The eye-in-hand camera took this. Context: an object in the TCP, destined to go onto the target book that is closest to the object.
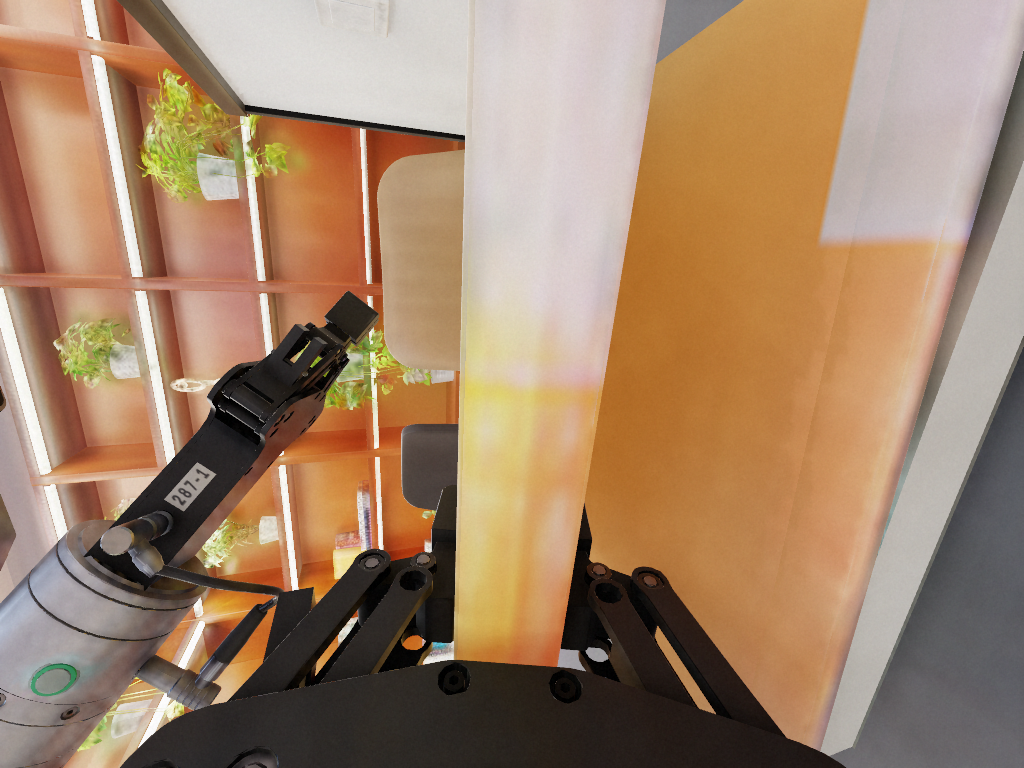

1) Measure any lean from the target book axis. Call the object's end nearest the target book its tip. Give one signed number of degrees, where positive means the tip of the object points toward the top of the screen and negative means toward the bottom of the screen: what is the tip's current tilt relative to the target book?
-7
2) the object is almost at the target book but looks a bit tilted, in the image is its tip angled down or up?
its tip is angled down.
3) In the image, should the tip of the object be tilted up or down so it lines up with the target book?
up
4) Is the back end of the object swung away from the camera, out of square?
Yes
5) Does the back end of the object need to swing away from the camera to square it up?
No
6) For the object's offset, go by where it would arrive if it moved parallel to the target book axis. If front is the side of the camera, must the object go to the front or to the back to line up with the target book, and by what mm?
To the front, 1.8 mm.
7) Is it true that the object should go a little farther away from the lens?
No
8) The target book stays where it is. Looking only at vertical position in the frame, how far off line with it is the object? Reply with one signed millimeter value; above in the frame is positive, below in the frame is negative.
-7.4 mm
